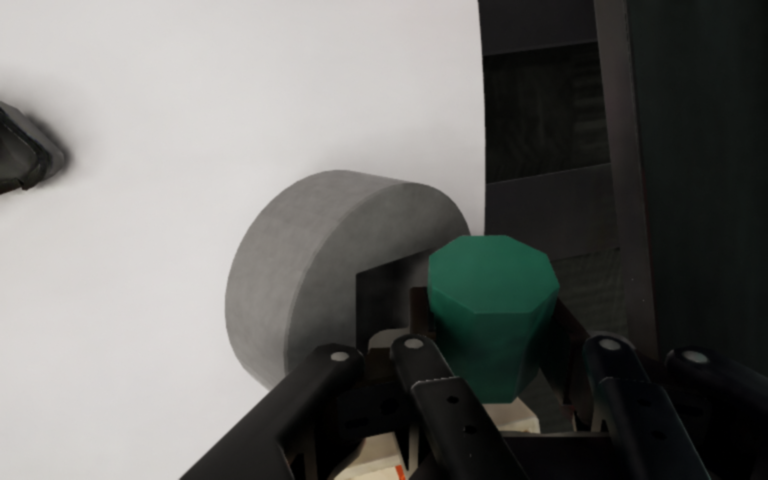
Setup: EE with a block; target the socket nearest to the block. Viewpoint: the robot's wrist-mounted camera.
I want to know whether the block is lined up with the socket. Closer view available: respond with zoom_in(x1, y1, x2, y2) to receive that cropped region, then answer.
zoom_in(330, 130, 670, 470)
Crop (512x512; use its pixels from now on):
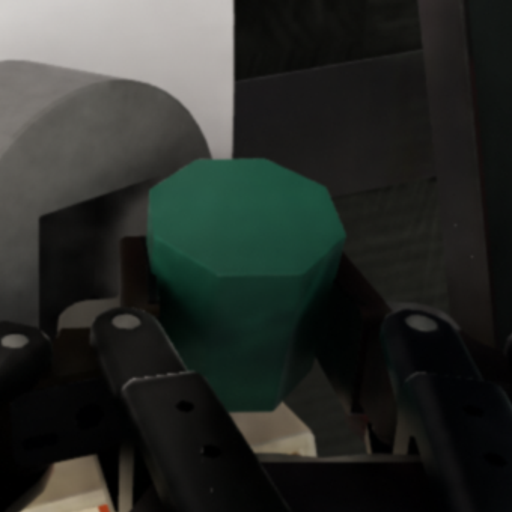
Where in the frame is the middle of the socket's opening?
(102, 277)
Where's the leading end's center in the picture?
(167, 242)
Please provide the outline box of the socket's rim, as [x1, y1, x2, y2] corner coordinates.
[37, 175, 160, 388]
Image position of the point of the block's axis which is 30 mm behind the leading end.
(278, 310)
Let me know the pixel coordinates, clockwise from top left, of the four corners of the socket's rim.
(37, 215), (160, 175), (153, 326), (39, 388)
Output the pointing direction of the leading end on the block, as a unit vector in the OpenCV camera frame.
[-0.69, -0.40, 0.60]
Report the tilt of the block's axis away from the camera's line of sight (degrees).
62 degrees
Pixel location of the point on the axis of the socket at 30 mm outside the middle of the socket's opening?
(206, 325)
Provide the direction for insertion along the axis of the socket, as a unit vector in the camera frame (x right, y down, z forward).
[-0.69, -0.22, 0.69]
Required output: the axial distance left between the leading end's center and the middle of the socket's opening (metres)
0.010 m
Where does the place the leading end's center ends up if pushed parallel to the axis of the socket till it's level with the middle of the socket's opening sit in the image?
(135, 231)
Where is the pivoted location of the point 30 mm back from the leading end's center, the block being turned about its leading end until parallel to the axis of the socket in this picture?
(281, 286)
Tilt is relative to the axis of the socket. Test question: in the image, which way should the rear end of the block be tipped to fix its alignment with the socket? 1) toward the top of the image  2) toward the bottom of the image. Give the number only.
1
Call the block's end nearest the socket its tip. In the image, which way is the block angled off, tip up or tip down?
Tip up
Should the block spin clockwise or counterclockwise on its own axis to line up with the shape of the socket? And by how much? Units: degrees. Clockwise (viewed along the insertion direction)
clockwise, 13 degrees
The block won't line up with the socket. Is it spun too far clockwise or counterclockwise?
It's spun 13° too far counterclockwise.
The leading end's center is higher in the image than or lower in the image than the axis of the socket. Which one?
higher
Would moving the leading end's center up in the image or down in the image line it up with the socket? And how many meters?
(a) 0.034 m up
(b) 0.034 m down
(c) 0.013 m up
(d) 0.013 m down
d
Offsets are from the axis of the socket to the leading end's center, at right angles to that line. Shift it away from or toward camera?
Toward
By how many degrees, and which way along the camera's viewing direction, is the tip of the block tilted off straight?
7° toward the camera
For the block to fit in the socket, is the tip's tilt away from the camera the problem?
No
